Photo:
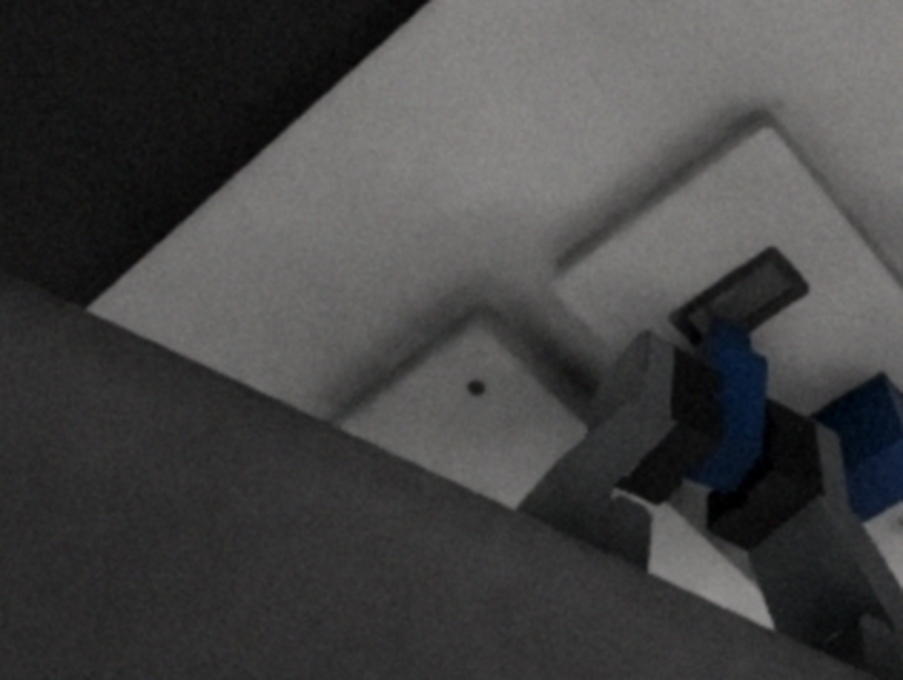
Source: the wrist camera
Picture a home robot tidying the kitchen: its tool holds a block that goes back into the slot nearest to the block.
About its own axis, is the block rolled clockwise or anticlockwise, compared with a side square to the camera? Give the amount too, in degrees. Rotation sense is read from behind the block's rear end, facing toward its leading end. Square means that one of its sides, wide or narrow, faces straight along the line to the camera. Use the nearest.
clockwise, 32 deg

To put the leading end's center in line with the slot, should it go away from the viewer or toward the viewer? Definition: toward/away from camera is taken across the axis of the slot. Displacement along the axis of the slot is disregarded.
toward

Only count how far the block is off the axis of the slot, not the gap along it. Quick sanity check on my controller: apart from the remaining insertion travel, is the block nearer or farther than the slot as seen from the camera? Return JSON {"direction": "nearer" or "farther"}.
{"direction": "farther"}

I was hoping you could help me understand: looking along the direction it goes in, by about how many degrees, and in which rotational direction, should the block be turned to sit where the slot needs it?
26° clockwise

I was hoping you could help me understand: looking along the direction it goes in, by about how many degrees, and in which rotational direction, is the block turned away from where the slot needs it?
26° counterclockwise

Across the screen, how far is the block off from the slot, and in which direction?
6.7 mm to the left

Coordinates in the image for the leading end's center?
[709, 359]

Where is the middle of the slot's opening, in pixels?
[739, 303]

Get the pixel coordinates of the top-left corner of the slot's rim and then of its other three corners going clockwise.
[685, 318], [770, 260], [794, 288], [709, 344]

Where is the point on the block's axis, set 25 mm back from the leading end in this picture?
[720, 457]

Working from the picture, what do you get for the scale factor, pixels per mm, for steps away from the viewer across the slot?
4.7

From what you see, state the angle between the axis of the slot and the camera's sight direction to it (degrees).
33 deg

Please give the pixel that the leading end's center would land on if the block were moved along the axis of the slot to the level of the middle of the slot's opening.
[708, 349]

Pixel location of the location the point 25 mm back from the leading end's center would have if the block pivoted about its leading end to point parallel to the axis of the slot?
[717, 457]
